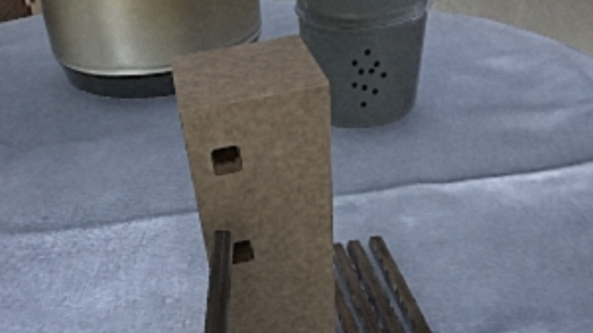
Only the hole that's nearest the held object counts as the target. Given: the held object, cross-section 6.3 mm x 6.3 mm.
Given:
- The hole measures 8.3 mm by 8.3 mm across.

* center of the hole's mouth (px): (240, 252)
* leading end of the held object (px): (223, 234)
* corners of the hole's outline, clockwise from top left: (225, 243), (251, 239), (254, 260), (229, 265)
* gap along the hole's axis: 3 mm
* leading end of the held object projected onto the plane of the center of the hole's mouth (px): (222, 229)
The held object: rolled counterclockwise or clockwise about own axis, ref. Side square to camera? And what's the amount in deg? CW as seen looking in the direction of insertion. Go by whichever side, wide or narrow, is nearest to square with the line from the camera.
Unclear from this view: somewhere between 15 degrees clockwise and 14 degrees counterclockwise. I'd look again from closer, or from another side.
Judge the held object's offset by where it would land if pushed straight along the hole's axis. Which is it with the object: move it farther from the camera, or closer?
Move it farther from the camera, 10 mm.
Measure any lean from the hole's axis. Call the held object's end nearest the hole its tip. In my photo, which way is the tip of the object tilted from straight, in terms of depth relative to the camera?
Toward the camera
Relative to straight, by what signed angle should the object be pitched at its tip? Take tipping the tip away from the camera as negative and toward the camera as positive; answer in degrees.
-11°
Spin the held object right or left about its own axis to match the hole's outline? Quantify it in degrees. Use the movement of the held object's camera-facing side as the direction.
Can't tell exactly from this view: somewhere between 22 degrees left and 7 degrees right. I'd look again from closer, or from another side.
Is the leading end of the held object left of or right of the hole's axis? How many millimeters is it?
4 mm left
